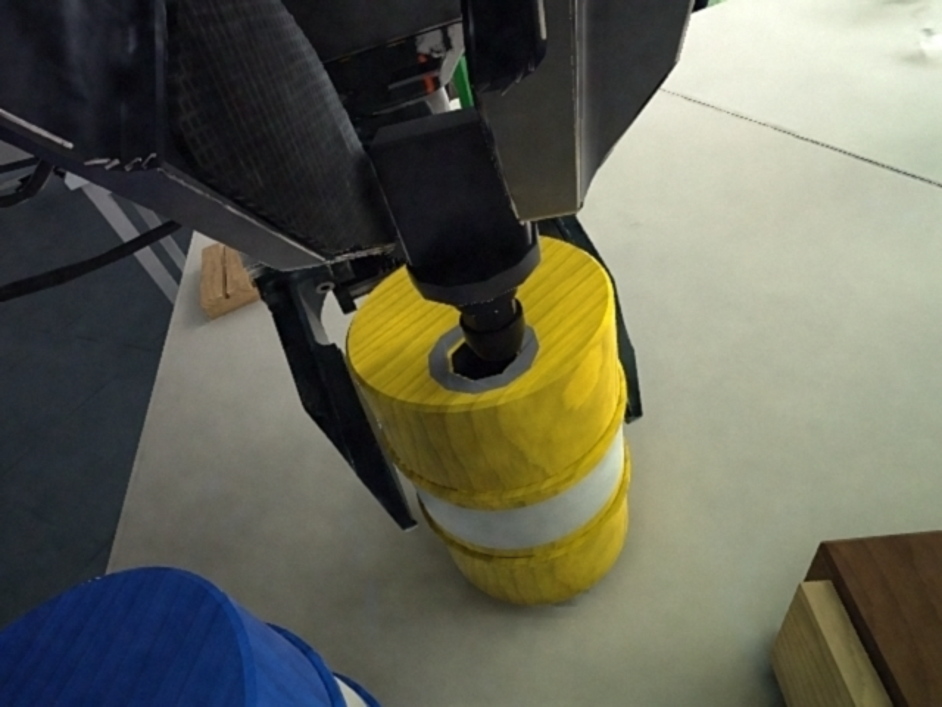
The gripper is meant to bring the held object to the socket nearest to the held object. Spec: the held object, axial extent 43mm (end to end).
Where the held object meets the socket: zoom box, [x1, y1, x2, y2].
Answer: [320, 60, 690, 430]
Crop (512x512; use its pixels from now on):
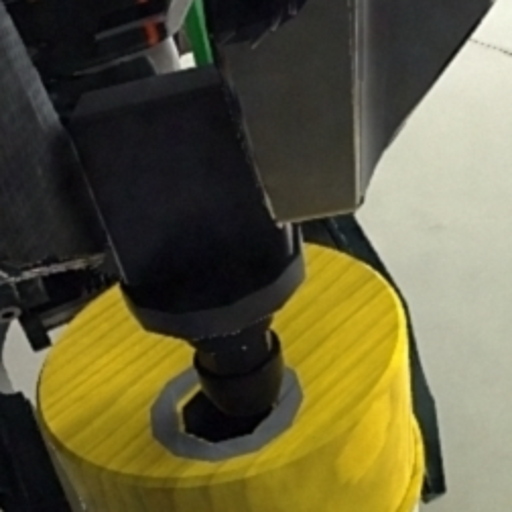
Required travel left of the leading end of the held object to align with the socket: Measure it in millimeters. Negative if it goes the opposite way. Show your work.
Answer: Leading end at [248, 393], socket at [225, 403]
Gap along the axis ≈ 1.3 mm
Pushed straight in, it lands at [250, 399]
Its miss has a component of 25.0 px right
Scale that way ≈ 7.03 px/mm
Offset = 25.0 / 7.03 = 3.6 mm
Answer: 3.6
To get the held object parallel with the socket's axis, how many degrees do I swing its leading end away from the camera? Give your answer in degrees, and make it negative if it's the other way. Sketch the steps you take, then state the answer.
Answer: Leading end at [248, 393]
30 mm back along its center line: [193, 201]
If it were straight, that would be at [194, 198]
The difference has a component of 2.4 px toward the camera
At about 3.91 px/mm, that's 2.4 / 3.91 = 0.6 mm
Its tail end leans asin(0.6 / 30) = 1° that way, so its leading end points away from the camera
Answer: -1
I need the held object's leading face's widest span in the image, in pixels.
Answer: 74 px
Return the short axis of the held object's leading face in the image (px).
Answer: 49 px
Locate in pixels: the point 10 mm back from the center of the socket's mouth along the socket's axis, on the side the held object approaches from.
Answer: [208, 349]
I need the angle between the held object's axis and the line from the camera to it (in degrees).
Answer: 48°
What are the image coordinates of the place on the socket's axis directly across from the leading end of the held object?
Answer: [222, 396]
